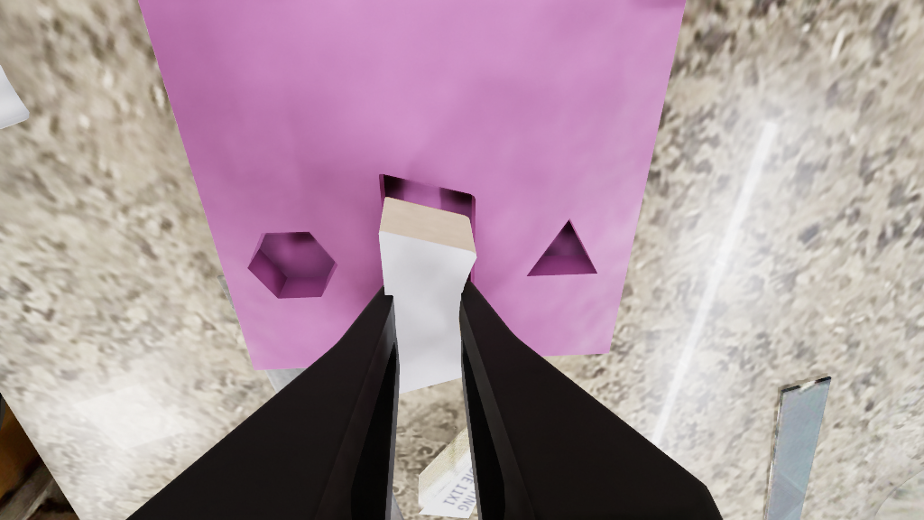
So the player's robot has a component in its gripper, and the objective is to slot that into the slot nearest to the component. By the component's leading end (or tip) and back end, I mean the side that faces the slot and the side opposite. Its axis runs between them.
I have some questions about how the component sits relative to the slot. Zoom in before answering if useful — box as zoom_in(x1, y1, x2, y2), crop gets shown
zoom_in(310, 130, 590, 410)
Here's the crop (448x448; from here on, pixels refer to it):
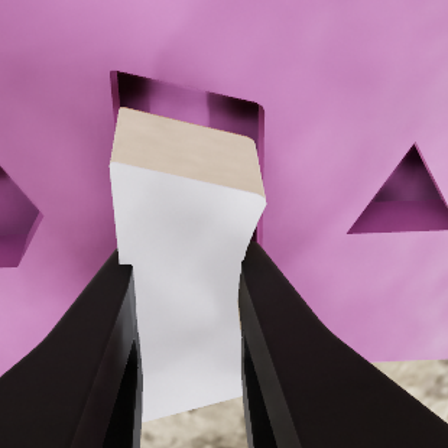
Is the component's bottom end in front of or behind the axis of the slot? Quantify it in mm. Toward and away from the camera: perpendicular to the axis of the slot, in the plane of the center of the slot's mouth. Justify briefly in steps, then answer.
Leading end at [192, 237], slot at [193, 210]
Gap along the axis ≈ 5.2 mm
Pushed straight in, it lands at [192, 221]
Its miss has a component of 10.5 px away from the viewer
Scale that way ≈ 4.89 px/mm
Offset = 10.5 / 4.89 = 2.1 mm
So: Behind, 2.1 mm
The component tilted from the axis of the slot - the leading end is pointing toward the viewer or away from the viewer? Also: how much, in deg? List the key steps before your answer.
If it were straight, the component would be seen about 33° from end-on
It's seen about 34° from end-on
Its back end leans 34 - 33 = 1° away from the viewer, so its leading end points toward the viewer
So: Toward, 1 deg
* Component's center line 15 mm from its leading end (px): [194, 292]
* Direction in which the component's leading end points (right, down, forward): [-0.07, -0.52, 0.85]
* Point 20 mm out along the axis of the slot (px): [195, 280]
